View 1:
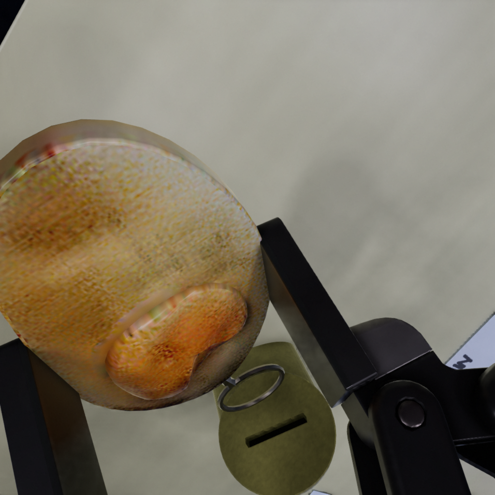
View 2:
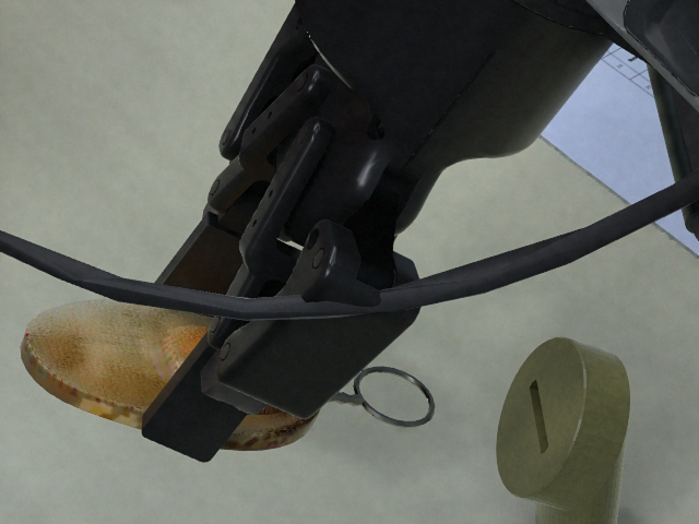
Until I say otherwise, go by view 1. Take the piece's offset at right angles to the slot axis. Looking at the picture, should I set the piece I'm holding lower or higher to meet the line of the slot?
lower
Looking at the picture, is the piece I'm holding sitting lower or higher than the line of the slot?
higher
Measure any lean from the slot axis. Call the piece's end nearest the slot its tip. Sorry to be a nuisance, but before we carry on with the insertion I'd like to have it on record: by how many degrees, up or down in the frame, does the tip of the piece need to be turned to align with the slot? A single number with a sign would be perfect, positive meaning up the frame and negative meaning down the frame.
+7.4°
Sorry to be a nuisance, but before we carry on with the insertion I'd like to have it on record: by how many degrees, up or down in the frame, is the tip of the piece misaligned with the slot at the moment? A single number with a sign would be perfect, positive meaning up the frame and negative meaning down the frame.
-7.4°
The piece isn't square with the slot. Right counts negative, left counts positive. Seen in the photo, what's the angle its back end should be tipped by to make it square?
-3.7°
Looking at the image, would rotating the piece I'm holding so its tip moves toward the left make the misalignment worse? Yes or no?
No
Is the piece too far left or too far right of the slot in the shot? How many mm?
Left, 3.3 mm
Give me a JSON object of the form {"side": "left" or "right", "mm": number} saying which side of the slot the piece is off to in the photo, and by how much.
{"side": "left", "mm": 3.3}
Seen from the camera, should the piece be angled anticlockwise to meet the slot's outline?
No
